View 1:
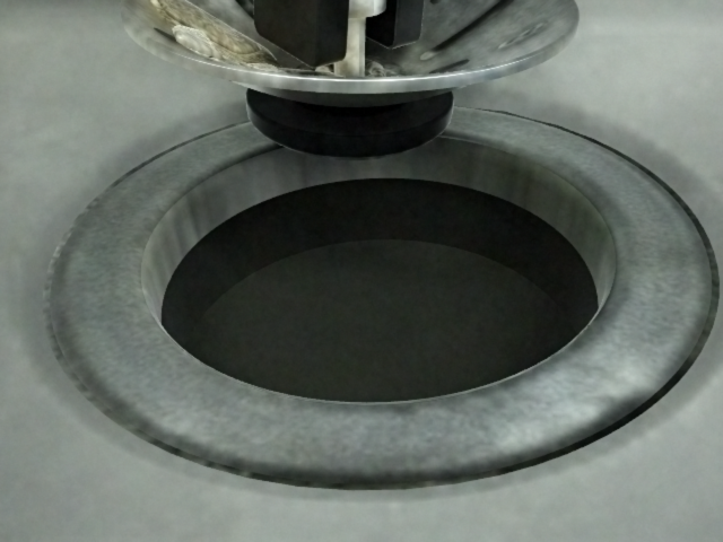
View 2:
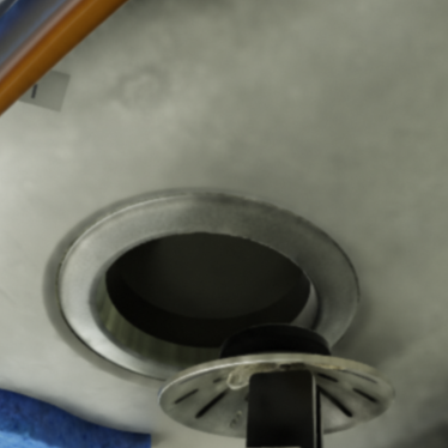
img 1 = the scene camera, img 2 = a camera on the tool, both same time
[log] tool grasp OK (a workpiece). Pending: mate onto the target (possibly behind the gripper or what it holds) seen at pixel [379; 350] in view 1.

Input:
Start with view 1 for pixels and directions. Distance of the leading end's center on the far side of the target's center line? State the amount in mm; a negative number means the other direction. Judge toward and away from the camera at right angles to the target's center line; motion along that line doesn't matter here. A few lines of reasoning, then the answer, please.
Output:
View 1: leading end at [349, 121], target at [379, 350]
View 2: leading end at [275, 346], target at [209, 262]
Let g be the gap along the axis, d the offset away from view 1's camera, and s the offset to the right in view 1
s ≈ -4.0 mm
In view 1 it looks 47.3 mm out along the axis: 0.74 g + 0.67 d + 0.01 s = 47.3
In view 2 it looks 26.6 mm across the axis (right is positive): 0.98 d - 0.22 s = 26.6
Solving: g = 40.2 mm, d = 26.2 mm
Final answer: 26.2
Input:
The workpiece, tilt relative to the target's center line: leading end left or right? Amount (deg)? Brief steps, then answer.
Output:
Leading end at [349, 121]
20 mm back along its center line: [351, 25]
If it were straight, that would be at [344, 24]
The difference has a component of 6.5 px right
At about 5.23 px/mm, that's 6.5 / 5.23 = 1.2 mm
Its rear end leans asin(1.2 / 20) = 3° that way, so its leading end points left
Final answer: left, 3°
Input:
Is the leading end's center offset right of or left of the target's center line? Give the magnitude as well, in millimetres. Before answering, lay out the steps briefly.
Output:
Leading end at [349, 121], target at [379, 350]
Gap along the axis ≈ 40.0 mm
Pushed straight on, it lands at [358, 276]
Its miss has a component of 17.7 px left
Scale that way ≈ 4.43 px/mm
Offset = 17.7 / 4.43 = 4.0 mm
Final answer: left, 4.0 mm
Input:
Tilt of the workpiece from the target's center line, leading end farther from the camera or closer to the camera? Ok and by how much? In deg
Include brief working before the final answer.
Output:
If it were straight, the workpiece would be seen about 66° from end-on
It's seen about 65° from end-on
Its rear end leans 66 - 65 = 1° closer to the camera, so its leading end points farther from the camera
Final answer: farther, 1°
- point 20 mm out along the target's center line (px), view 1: [376, 273]
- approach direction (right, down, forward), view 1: [0.04, 0.81, 0.59]
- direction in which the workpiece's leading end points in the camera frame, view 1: [-0.02, 0.80, 0.60]
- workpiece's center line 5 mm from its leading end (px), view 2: [275, 358]
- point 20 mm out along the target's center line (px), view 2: [207, 298]
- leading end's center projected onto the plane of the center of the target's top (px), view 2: [269, 269]
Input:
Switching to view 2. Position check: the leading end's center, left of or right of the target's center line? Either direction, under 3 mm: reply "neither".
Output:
right
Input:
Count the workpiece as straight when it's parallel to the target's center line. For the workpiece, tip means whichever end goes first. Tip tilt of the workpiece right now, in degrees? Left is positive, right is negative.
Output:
-2°
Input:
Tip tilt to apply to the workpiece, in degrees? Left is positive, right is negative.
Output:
+2°
